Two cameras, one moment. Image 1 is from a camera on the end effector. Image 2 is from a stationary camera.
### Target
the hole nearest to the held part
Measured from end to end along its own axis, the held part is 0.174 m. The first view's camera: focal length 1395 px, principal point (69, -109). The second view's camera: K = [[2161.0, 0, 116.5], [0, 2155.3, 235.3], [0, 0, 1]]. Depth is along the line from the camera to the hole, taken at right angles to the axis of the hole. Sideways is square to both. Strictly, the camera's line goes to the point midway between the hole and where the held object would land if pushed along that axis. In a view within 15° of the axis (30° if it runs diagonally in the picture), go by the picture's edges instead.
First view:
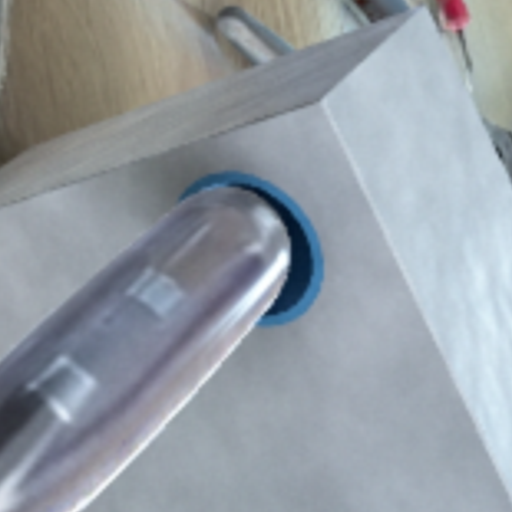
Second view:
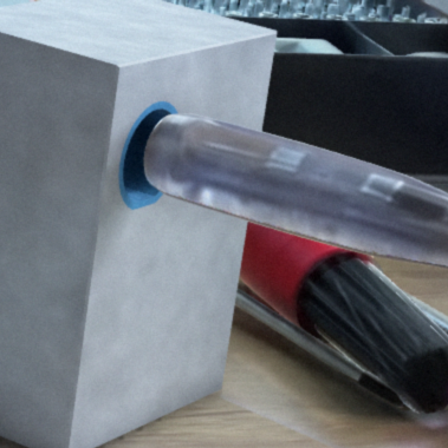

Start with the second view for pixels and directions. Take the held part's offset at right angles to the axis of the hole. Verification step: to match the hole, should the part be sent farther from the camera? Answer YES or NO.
YES
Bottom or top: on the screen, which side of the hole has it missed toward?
top
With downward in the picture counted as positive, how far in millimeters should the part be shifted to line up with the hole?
+1.9 mm
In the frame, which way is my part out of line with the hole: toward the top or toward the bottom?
top
